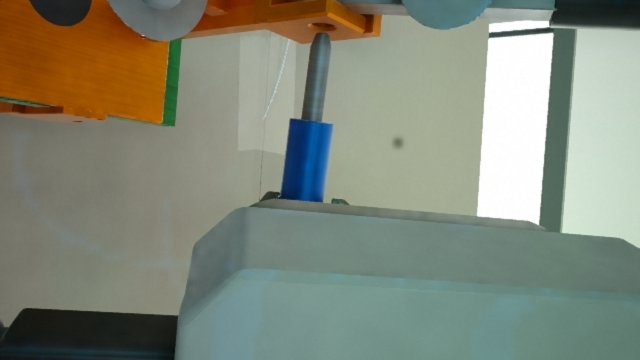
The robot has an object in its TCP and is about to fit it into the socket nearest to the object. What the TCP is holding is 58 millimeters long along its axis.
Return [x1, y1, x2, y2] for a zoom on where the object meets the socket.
[240, 0, 410, 170]
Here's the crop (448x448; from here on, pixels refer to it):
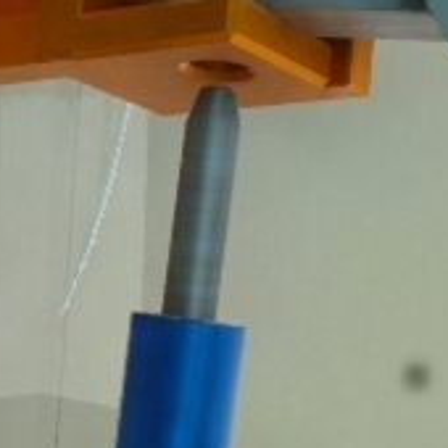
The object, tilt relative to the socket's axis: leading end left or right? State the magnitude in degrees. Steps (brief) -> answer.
Leading end at (218, 88)
30 mm back along its center line: (181, 370)
If it were straight, that would be at (193, 371)
The difference has a component of 11.7 px left
At about 9.4 px/mm, that's 11.7 / 9.4 = 1.2 mm
Its back end leans asin(1.2 / 30) = 2° that way, so its leading end points right
Answer: right, 2°
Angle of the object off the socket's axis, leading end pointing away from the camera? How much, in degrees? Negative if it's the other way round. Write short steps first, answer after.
If it were straight, the object would be seen about 76° from end-on
It's seen about 83° from end-on
Its back end leans 83 - 76 = 7° away from the camera, so its leading end points towards the camera
Answer: -7
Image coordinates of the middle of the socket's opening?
(218, 70)
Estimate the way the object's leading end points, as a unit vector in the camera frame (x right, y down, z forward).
[0.13, -0.98, -0.12]
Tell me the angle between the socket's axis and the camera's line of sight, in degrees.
76°
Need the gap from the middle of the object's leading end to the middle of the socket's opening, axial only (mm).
1.8 mm
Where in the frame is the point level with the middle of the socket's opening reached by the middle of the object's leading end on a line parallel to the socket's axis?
(220, 71)
